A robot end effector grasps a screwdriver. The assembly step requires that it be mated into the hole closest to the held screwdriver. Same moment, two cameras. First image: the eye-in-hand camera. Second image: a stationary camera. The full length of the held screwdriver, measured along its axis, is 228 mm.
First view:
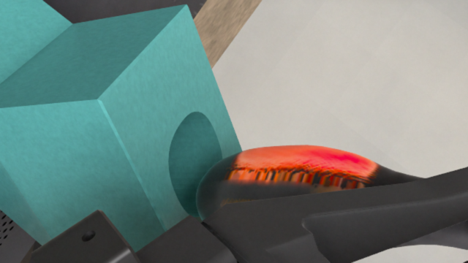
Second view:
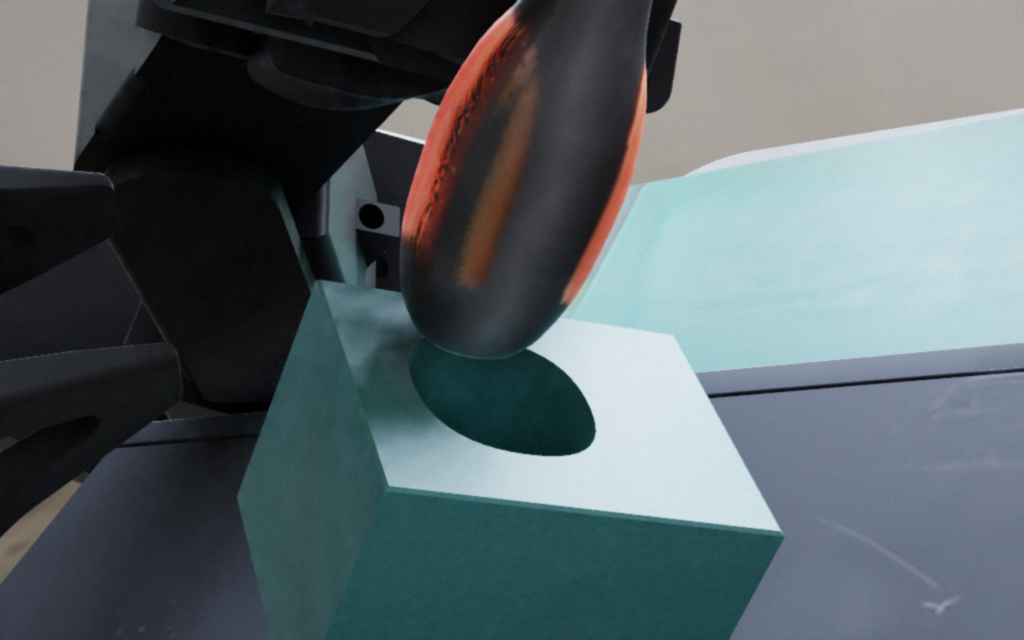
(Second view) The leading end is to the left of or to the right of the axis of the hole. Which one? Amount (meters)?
0.010 m left
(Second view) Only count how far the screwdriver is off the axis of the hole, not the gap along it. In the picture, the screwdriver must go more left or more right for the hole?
More right
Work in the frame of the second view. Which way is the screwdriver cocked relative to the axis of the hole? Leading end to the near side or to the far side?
near side
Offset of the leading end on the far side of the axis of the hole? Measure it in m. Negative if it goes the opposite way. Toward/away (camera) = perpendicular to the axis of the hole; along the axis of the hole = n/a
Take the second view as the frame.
+0.003
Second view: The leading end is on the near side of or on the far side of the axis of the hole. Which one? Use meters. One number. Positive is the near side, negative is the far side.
-0.003
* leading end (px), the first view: (209, 197)
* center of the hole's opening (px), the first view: (197, 163)
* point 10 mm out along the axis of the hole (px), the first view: (225, 163)
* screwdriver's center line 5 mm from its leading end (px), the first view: (222, 198)
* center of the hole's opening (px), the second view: (502, 393)
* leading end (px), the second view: (457, 338)
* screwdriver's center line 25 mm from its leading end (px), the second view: (509, 204)
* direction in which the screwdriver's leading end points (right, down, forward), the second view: [-0.34, 0.86, 0.38]
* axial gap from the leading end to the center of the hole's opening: 0.005 m
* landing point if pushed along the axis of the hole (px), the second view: (448, 360)
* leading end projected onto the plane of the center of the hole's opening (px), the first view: (197, 197)
